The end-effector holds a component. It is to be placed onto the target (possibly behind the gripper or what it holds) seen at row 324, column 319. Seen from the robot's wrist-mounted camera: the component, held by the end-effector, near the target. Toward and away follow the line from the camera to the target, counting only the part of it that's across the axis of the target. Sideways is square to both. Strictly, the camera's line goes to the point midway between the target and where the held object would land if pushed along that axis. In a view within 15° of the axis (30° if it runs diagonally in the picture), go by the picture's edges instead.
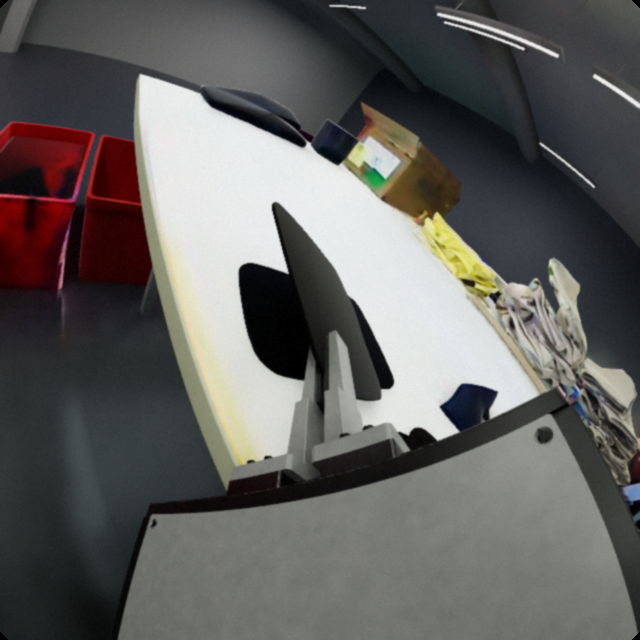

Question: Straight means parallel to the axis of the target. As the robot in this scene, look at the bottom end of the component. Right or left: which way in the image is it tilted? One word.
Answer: left
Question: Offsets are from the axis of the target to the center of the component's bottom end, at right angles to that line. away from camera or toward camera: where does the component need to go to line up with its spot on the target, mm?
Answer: away from camera, 26.9 mm
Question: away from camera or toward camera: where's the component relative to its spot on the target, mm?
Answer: toward camera, 26.9 mm
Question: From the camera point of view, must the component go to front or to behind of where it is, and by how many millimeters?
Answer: To behind, 26.9 mm
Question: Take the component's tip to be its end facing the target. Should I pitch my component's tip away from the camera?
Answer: Yes.
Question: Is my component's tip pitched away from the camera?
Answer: No.
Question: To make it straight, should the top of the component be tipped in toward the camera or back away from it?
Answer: It should be tipped 13 degrees in toward the camera.
